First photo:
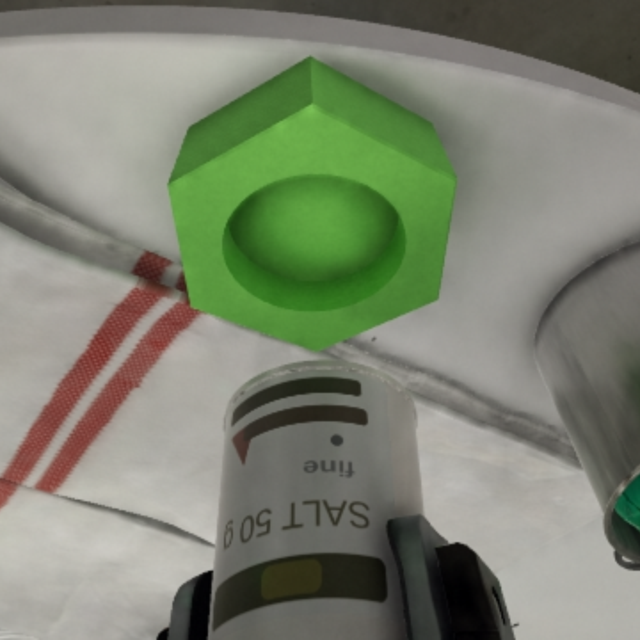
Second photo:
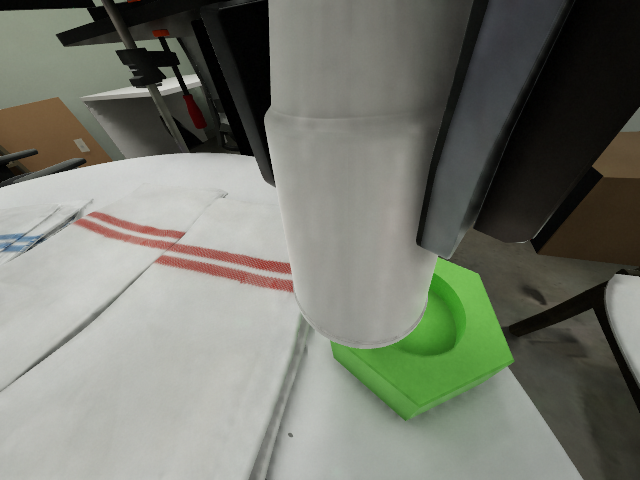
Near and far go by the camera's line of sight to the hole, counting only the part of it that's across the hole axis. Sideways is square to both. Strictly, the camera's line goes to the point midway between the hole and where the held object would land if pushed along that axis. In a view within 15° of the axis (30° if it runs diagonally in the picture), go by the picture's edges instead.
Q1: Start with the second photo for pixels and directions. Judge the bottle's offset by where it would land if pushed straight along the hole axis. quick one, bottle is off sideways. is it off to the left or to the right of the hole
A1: to the left
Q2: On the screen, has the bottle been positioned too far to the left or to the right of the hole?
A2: It has been positioned too far to the left.
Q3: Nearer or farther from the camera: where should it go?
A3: farther
